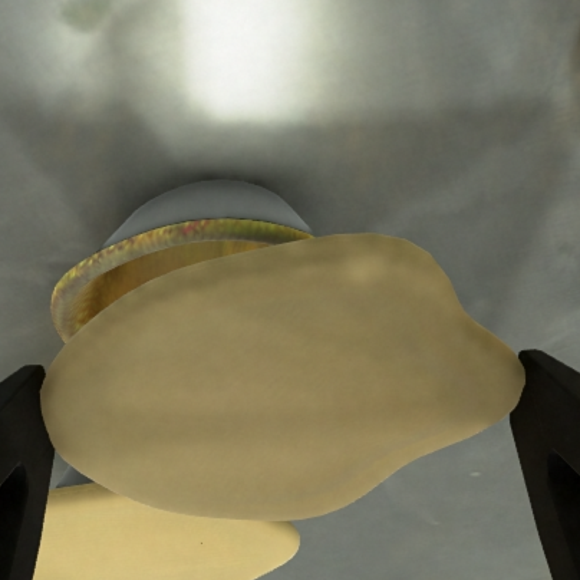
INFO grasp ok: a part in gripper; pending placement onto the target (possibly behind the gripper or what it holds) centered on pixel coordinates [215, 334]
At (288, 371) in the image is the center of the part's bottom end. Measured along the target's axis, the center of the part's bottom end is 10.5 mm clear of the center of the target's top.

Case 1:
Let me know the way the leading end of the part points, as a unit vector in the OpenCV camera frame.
[0.00, -0.72, 0.70]
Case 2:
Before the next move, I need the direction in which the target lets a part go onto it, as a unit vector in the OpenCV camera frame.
[-0.02, -0.73, 0.68]
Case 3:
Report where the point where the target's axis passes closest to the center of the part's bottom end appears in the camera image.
(215, 391)
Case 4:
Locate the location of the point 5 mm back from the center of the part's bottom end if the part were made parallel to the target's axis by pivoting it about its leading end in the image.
(290, 402)
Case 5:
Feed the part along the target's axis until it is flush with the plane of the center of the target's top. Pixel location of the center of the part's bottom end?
(283, 314)
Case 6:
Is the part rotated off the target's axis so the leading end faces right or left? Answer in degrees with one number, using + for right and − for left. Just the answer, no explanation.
+1.2
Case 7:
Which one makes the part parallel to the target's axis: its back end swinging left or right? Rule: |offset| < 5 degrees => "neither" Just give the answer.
neither
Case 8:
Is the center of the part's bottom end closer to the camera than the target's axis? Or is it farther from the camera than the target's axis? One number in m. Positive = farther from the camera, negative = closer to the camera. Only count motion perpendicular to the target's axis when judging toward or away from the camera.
-0.0051
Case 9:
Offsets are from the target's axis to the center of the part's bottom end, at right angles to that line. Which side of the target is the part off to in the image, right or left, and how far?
Right, 11.3 mm
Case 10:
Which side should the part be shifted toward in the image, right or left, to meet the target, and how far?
Left, 11.3 mm
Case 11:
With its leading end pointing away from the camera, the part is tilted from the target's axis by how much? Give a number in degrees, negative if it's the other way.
+1.2
